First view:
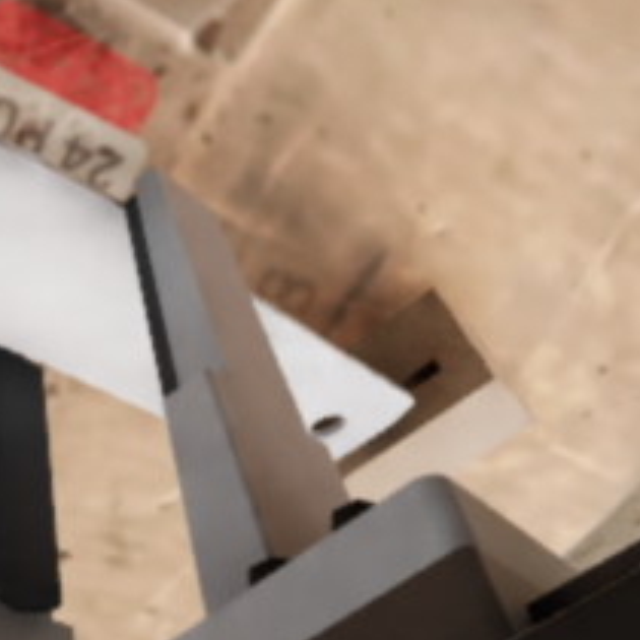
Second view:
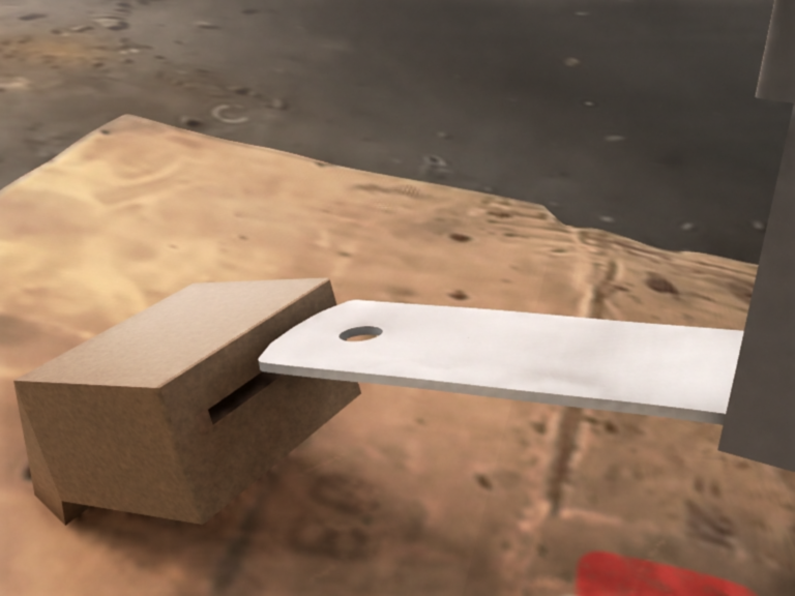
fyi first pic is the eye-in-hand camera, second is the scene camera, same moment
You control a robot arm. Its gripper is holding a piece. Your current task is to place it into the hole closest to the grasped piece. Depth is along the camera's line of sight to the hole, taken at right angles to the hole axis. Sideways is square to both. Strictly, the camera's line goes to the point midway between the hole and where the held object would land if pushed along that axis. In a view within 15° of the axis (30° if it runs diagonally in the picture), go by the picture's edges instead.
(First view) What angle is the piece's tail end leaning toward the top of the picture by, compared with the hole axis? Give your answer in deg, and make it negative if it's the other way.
0

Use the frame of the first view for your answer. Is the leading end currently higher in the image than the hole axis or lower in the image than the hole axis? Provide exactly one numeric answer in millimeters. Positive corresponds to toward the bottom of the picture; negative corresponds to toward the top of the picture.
+8.6

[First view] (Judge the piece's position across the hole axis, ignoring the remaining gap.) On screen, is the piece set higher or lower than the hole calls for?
lower

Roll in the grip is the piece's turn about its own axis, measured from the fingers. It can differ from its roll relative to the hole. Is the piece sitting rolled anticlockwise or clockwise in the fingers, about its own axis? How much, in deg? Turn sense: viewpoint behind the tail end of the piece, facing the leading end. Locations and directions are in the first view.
clockwise, 2 deg

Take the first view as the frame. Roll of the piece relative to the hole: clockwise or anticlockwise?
clockwise

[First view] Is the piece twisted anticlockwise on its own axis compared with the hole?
no

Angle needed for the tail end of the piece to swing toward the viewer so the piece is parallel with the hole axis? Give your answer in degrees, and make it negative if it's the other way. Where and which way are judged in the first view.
+7
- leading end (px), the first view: (358, 442)
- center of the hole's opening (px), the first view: (374, 407)
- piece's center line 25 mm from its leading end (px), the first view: (300, 410)
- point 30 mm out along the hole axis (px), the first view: (320, 372)
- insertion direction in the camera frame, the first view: [0.49, 0.27, 0.83]
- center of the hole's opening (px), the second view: (271, 374)
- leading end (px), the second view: (296, 330)
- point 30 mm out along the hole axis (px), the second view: (400, 379)
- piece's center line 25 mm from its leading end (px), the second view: (410, 342)
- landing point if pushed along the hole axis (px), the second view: (283, 330)
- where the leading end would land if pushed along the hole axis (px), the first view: (363, 445)
